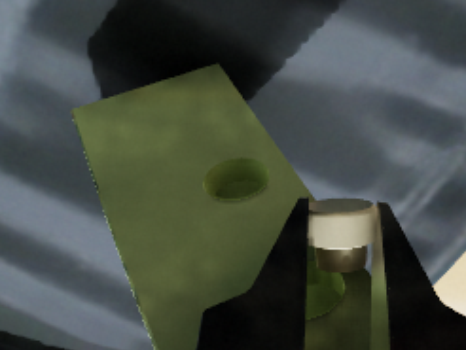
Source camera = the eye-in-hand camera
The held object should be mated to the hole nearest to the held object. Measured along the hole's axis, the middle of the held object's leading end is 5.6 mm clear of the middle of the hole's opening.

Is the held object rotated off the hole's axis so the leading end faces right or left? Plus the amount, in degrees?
6° left
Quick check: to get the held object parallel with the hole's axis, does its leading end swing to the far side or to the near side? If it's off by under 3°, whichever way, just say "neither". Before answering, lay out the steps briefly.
If it were straight, the held object would be seen about 45° from end-on
It's seen about 73° from end-on
Its rear end leans 73 - 45 = 28° to the far side, so its leading end points to the near side
Answer: far side
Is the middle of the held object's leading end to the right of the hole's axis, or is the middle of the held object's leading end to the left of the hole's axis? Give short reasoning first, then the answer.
Leading end at (341, 265), hole at (304, 289)
Gap along the axis ≈ 5.6 mm
Pushed straight in, it lands at (344, 288)
Its miss has a component of 39.7 px right
Scale that way ≈ 6.07 px/mm
Offset = 39.7 / 6.07 = 6.5 mm
Answer: right
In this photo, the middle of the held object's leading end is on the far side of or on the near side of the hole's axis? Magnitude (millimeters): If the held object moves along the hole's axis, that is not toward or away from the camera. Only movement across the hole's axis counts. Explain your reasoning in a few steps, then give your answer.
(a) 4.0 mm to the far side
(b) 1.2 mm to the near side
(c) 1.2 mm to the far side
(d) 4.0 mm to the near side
Leading end at (341, 265), hole at (304, 289)
Gap along the axis ≈ 5.6 mm
Pushed straight in, it lands at (344, 288)
Its miss has a component of 5.3 px to the near side
Scale that way ≈ 4.33 px/mm
Offset = 5.3 / 4.33 = 1.2 mm
Answer: b
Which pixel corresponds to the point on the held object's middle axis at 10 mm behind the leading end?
(339, 205)
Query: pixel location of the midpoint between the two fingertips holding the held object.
(340, 200)
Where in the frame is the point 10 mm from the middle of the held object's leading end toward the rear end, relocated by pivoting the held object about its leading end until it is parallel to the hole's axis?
(335, 219)
